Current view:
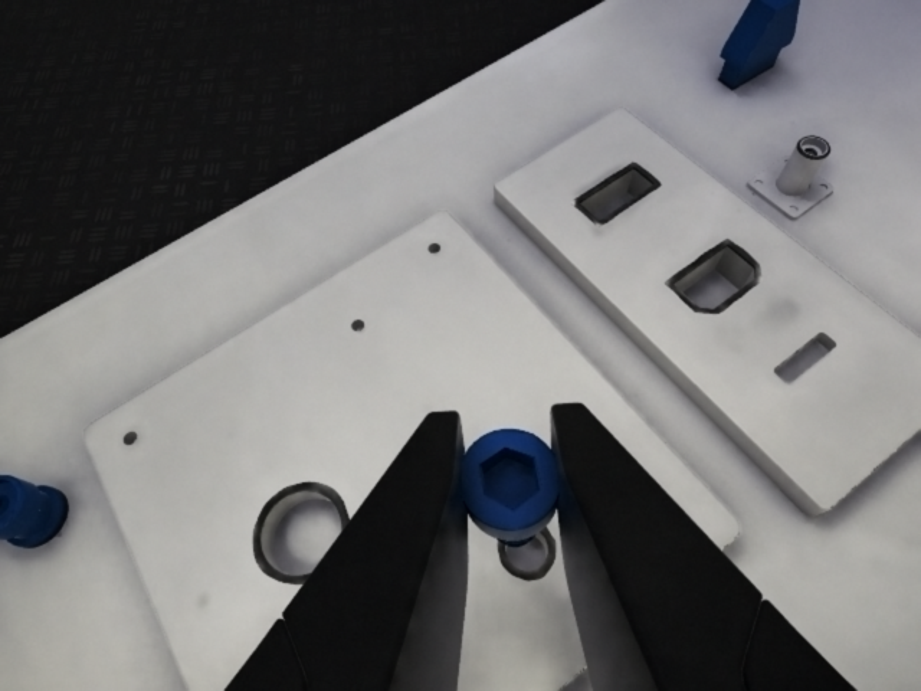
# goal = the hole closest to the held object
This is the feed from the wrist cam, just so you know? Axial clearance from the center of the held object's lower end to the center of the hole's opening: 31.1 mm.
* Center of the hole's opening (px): (526, 548)
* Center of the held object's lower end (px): (513, 521)
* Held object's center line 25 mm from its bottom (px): (509, 482)
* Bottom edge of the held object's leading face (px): (514, 547)
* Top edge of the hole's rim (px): (525, 526)
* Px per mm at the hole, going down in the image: 5.0
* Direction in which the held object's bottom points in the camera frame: [0.10, 0.46, 0.88]
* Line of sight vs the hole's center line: 8°
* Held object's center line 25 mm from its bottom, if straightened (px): (514, 483)
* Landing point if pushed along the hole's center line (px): (513, 549)
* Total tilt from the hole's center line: 1°
